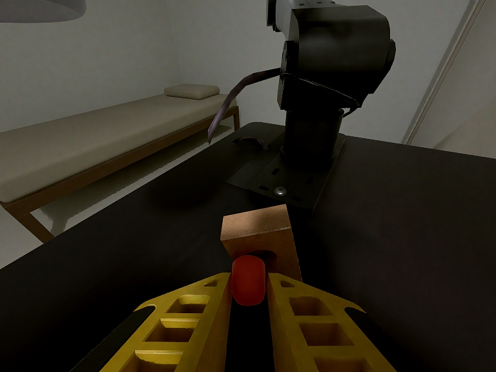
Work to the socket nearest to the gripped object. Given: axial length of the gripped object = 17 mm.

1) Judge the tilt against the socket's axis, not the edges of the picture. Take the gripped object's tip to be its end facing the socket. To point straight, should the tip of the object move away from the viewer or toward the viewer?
toward
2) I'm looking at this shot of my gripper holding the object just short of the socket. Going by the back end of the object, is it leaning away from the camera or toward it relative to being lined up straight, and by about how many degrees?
Toward the camera, 5°
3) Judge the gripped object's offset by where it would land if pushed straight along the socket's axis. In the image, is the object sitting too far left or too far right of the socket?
Left
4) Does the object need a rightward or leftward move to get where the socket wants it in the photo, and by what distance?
Rightward, 6.3 mm
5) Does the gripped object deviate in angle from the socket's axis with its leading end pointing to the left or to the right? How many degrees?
0°
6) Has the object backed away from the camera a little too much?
No
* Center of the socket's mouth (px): (260, 260)
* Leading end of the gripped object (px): (248, 264)
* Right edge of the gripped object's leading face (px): (264, 264)
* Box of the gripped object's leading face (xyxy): [232, 254, 264, 274]
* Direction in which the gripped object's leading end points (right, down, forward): [0.01, -0.54, 0.84]
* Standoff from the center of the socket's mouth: 3.4 mm
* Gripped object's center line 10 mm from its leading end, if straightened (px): (248, 285)
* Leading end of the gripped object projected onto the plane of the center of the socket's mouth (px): (248, 258)
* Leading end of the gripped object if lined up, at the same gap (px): (261, 266)
